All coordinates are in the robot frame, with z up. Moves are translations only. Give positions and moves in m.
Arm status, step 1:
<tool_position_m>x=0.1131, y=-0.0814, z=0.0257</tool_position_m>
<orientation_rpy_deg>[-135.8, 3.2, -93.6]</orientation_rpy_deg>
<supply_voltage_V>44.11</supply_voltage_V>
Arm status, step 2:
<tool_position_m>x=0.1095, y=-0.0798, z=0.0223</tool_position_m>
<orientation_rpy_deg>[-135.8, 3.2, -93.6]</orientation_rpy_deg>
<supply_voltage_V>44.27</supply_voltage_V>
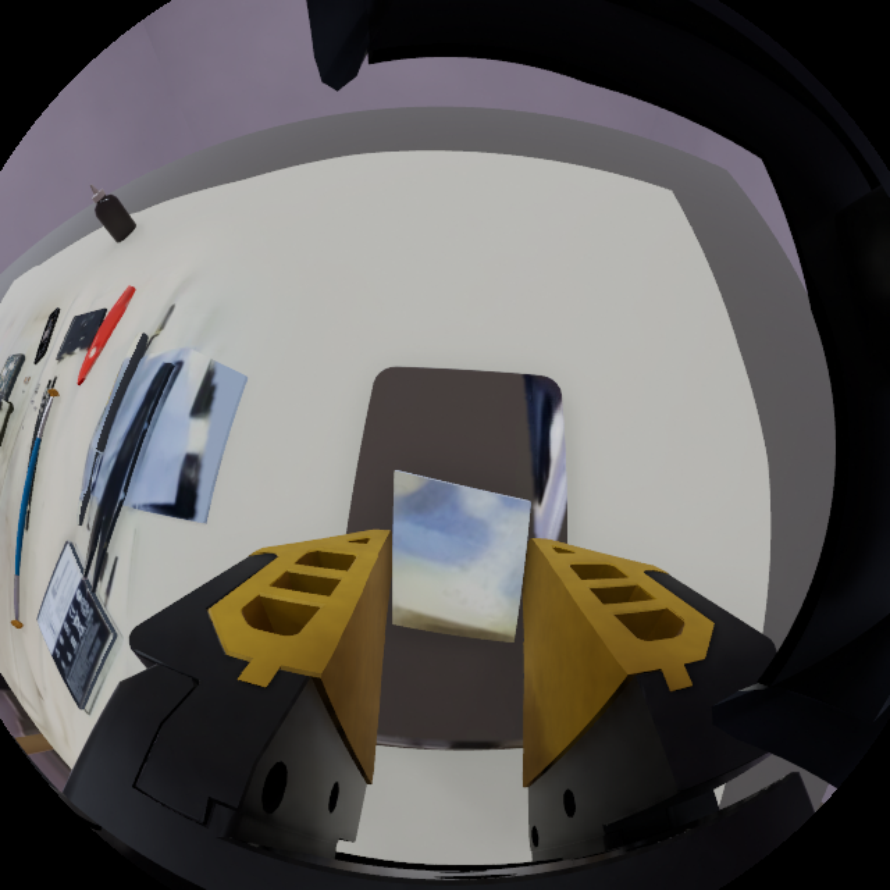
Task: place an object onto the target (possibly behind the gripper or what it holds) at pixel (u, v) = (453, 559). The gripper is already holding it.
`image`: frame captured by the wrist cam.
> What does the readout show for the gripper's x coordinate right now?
0.1095 m

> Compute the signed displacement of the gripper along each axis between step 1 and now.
x=-0.0036, y=0.0016, z=-0.0034

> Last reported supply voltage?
44.27 V

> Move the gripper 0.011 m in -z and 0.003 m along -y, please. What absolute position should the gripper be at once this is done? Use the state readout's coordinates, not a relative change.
x=0.1095, y=-0.0828, z=0.0113
